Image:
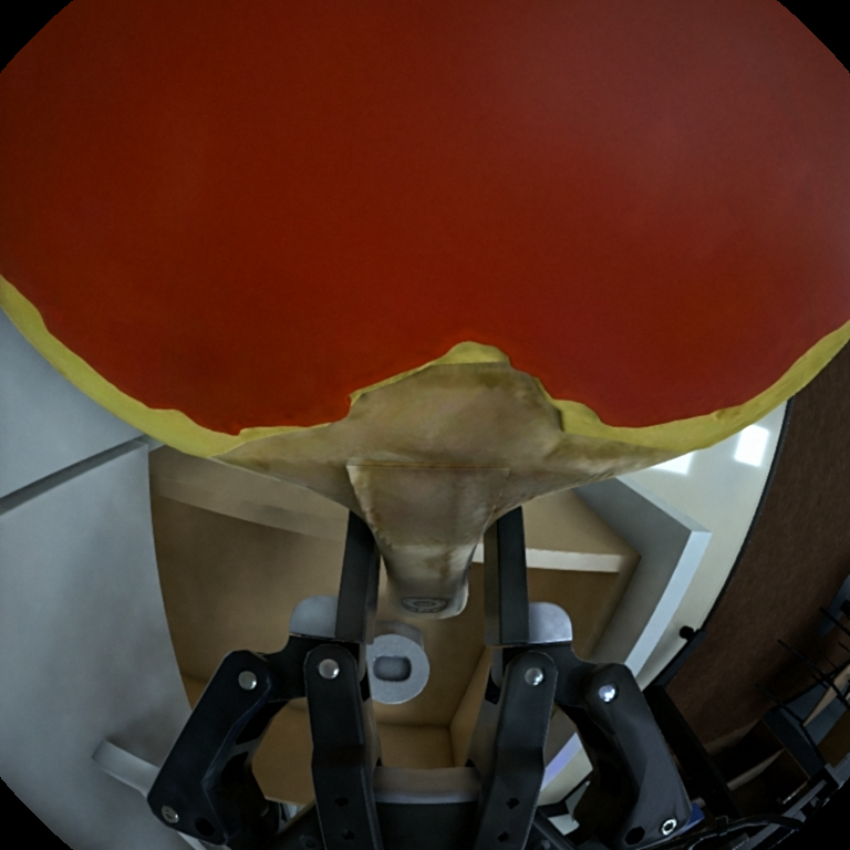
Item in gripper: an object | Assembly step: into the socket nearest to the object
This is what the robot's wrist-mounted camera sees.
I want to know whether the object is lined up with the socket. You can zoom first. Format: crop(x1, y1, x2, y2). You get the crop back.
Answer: crop(290, 330, 750, 790)
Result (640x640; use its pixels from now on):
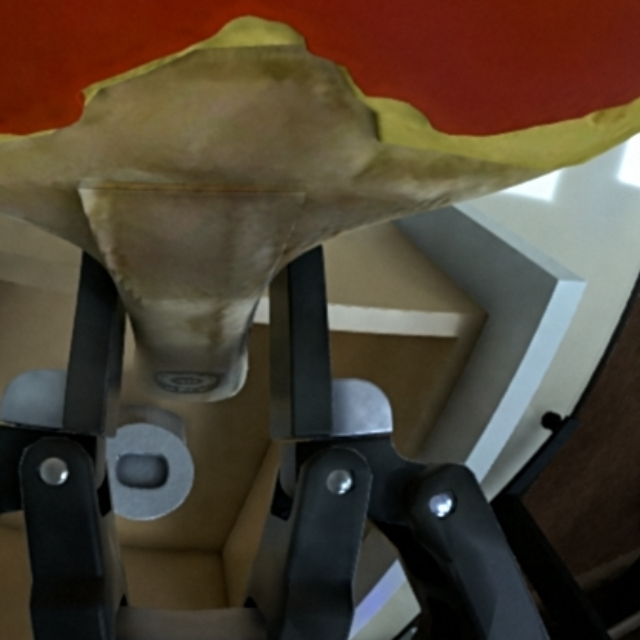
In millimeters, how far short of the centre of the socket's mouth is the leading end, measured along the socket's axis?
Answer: Hard to tell from nearly end-on: roughly 188 to 225 mm. A side view would settle it.
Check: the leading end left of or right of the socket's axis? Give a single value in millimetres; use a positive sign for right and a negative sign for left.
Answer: 2.6
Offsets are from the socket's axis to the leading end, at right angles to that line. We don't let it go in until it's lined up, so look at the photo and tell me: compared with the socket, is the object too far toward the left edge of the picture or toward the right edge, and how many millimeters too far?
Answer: Toward the right edge, 2.6 mm
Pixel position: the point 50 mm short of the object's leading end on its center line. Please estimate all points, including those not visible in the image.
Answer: (197, 307)
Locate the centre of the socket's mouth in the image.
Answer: (142, 470)
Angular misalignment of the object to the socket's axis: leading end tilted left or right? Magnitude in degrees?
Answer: Right, 6.2 deg
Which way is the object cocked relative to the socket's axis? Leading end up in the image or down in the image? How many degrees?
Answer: Up, 5.6 deg
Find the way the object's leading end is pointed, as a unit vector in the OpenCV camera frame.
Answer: [-0.02, 0.62, 0.78]
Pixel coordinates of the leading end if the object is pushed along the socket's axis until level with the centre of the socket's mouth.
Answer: (146, 460)
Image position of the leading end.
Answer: (190, 362)
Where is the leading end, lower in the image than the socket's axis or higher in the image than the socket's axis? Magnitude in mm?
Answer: Higher, 6.8 mm
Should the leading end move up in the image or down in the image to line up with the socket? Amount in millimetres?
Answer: Down, 6.8 mm
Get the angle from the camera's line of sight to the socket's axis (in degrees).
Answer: 7.8 deg
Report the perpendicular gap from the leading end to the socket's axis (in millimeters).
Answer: 7.3 mm
